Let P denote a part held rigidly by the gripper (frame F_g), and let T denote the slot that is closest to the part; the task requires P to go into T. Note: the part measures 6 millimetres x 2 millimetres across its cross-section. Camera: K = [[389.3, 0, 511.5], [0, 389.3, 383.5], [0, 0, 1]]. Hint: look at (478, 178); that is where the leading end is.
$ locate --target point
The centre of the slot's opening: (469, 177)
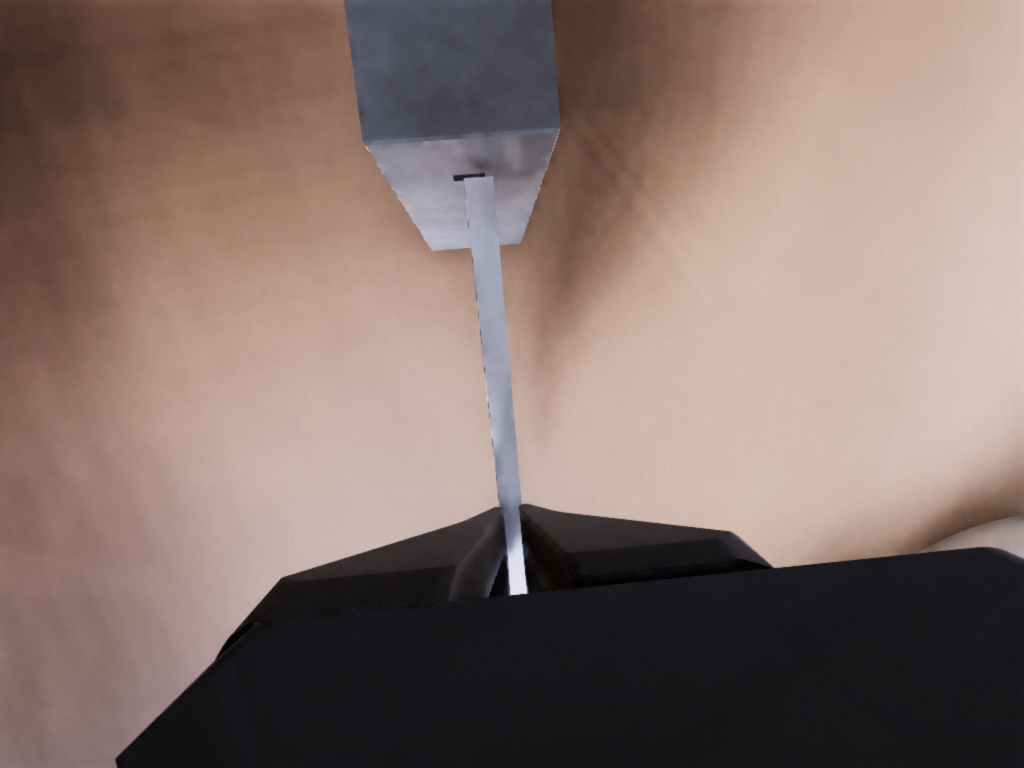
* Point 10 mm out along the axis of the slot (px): (473, 223)
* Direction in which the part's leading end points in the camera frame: [-0.08, -0.94, -0.32]
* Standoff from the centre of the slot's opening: 3.4 mm
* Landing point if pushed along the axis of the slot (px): (476, 160)
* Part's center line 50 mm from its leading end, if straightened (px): (501, 415)

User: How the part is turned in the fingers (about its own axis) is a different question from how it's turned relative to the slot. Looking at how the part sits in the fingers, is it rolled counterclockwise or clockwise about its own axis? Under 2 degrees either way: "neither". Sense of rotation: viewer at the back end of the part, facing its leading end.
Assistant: Clockwise

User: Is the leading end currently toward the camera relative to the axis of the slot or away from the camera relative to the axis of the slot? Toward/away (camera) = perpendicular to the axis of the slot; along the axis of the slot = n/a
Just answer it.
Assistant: Toward

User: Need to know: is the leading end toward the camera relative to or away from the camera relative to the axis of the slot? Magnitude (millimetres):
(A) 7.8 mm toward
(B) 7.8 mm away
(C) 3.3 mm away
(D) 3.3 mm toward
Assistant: A

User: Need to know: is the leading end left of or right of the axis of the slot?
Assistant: Right

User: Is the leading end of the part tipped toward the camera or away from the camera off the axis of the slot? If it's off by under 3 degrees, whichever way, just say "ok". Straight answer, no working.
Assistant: Toward

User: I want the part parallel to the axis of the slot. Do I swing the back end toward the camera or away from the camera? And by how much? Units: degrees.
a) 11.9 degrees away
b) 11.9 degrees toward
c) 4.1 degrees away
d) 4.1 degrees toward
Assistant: b
